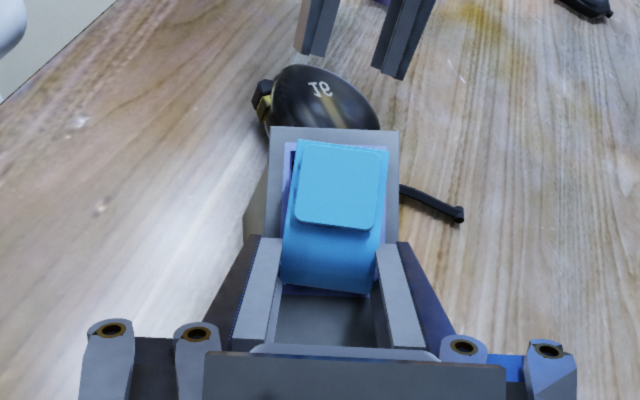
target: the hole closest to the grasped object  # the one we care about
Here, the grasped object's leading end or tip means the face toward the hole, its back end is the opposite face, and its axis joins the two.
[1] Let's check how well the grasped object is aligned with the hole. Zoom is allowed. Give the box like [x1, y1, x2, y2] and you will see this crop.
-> [200, 60, 470, 330]
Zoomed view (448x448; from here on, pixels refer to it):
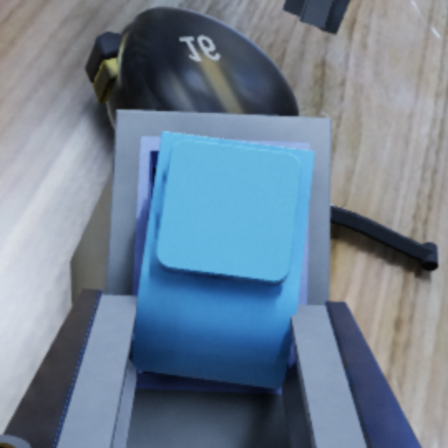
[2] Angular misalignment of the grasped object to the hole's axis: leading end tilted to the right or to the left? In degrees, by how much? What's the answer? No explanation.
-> 0°
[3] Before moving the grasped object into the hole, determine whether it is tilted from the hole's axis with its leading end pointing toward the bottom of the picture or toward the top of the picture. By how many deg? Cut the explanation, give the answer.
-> 1° down
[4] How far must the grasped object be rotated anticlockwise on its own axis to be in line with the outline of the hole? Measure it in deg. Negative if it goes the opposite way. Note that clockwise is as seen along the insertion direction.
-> +5
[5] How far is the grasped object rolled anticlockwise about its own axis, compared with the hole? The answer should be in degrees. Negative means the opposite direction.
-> -5
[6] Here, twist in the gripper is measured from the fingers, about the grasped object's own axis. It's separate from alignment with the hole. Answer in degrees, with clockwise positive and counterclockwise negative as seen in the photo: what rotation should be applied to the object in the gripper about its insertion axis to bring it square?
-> -5°
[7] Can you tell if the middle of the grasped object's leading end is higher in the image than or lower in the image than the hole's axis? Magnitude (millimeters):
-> 2 mm lower
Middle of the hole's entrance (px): (221, 262)
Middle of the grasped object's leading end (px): (220, 270)
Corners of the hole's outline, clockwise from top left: (150, 150), (299, 156), (295, 379), (138, 373)
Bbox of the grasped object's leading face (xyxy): [133, 158, 303, 389]
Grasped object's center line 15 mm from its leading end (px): (222, 257)
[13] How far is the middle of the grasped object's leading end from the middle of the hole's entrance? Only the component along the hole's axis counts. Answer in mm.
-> Can't tell exactly from nearly end-on: about 0 to 6 mm. A look from the side would help.
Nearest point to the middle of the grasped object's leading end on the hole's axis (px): (221, 261)
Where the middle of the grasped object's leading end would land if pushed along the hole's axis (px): (220, 271)
